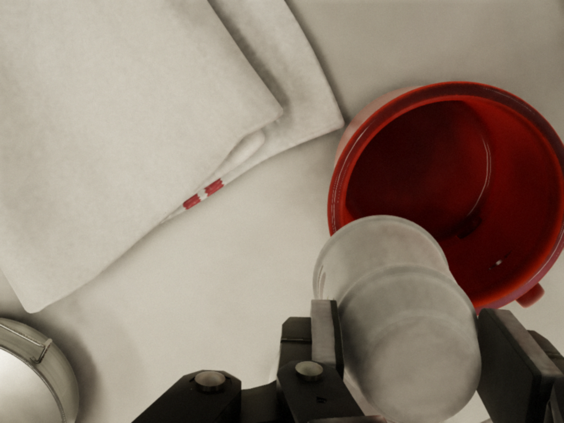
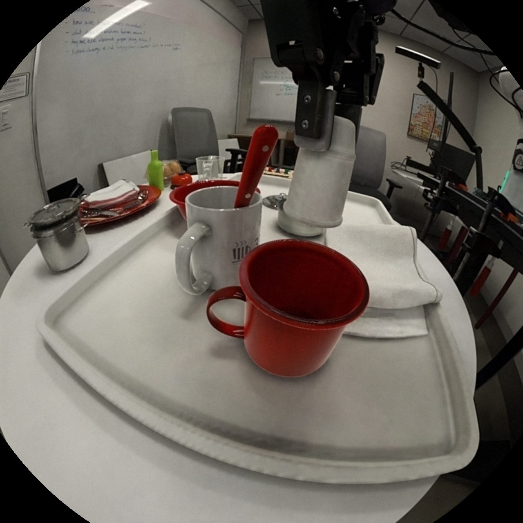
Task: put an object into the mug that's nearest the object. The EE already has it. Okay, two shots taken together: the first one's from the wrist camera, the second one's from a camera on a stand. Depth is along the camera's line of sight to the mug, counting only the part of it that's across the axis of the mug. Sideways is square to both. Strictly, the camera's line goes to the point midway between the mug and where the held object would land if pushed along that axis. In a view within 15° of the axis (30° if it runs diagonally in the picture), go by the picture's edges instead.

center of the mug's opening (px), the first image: (449, 207)
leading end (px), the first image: (380, 281)
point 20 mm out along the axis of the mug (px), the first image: (463, 221)
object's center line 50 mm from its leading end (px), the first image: (405, 338)
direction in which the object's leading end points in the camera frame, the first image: [0.02, -0.19, 0.98]
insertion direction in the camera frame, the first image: [0.03, -0.25, 0.97]
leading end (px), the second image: (312, 213)
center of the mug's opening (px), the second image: (307, 271)
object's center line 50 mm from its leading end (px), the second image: (328, 147)
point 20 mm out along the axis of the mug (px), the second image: (313, 246)
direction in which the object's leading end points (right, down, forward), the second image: [-0.12, 0.79, 0.61]
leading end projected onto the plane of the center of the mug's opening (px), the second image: (306, 246)
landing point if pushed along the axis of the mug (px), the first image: (370, 253)

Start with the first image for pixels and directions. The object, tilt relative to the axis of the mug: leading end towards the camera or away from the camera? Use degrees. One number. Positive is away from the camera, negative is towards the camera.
3

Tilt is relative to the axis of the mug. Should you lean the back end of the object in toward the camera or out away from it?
away

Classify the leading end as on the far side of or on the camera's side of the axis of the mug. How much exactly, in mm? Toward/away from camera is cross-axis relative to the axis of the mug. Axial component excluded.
far side, 0.3 mm

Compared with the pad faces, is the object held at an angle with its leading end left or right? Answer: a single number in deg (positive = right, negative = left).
0

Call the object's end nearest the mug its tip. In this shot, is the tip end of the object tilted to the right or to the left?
It's tilted to the left.

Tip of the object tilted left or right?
Left
